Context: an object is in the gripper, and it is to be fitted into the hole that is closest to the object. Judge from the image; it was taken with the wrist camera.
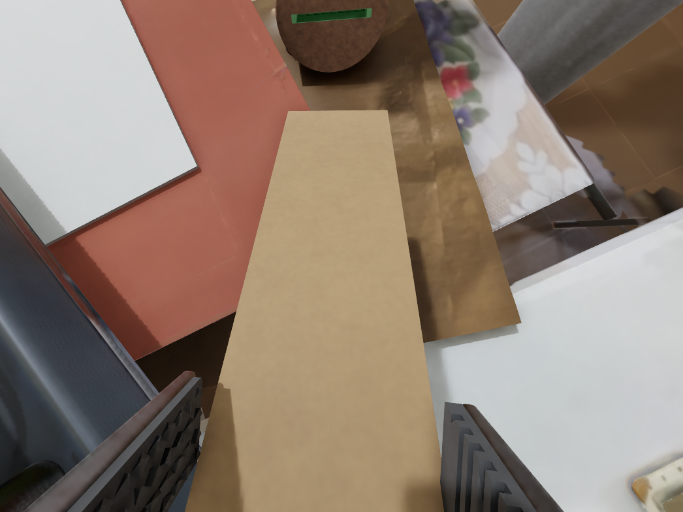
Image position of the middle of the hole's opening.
(331, 16)
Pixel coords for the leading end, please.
(336, 112)
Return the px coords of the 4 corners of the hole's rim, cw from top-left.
(295, 14), (367, 9), (366, 17), (296, 22)
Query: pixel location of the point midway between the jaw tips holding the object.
(318, 434)
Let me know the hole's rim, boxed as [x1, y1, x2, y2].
[295, 9, 367, 22]
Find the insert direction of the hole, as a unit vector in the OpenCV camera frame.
[0.03, -0.84, 0.55]
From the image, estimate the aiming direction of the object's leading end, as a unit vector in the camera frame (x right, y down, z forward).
[0.10, -0.79, 0.60]
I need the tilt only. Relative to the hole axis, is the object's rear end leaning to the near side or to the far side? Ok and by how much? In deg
5° to the near side
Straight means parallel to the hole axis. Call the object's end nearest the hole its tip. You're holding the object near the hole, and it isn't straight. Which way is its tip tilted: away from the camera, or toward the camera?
away
